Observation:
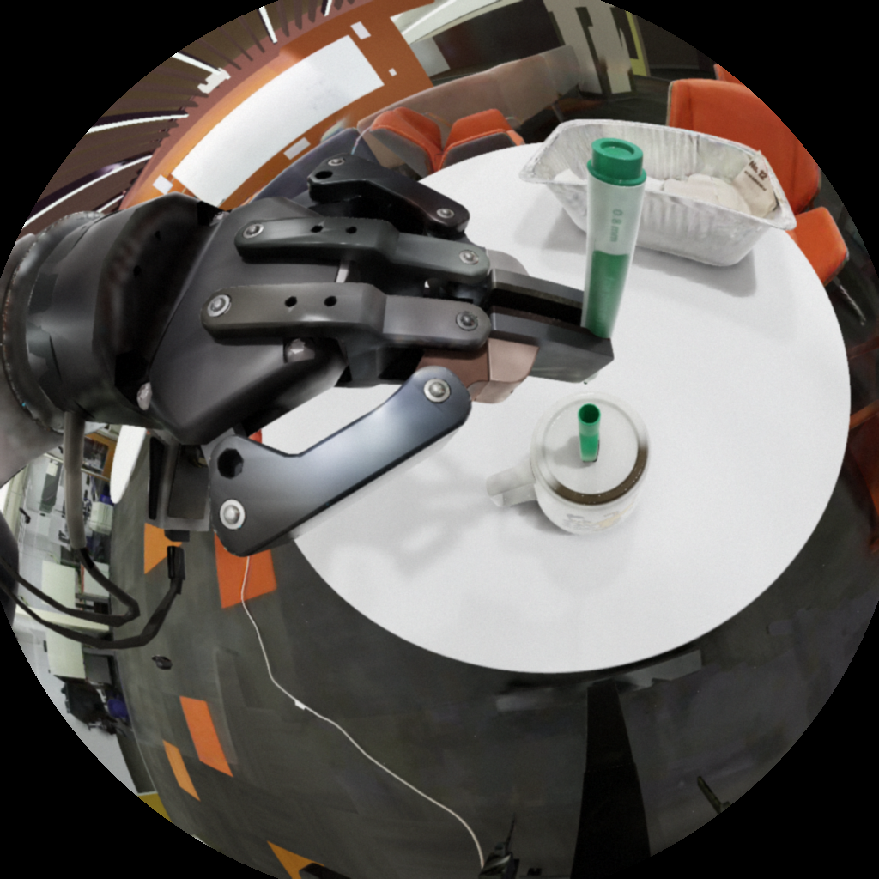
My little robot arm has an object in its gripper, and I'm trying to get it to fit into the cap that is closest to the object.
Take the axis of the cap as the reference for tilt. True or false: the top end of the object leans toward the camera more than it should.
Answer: True
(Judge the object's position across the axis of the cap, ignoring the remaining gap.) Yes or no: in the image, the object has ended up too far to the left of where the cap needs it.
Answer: Yes
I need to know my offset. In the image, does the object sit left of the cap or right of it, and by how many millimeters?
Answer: Left of it, 2 mm
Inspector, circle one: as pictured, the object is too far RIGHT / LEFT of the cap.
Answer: Left
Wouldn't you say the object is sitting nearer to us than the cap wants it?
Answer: No
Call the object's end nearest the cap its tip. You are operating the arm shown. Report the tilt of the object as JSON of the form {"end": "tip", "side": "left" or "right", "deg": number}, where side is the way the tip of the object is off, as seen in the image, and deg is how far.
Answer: {"end": "tip", "side": "left", "deg": 7}
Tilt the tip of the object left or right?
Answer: Right
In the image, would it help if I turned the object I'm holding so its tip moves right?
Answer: Yes
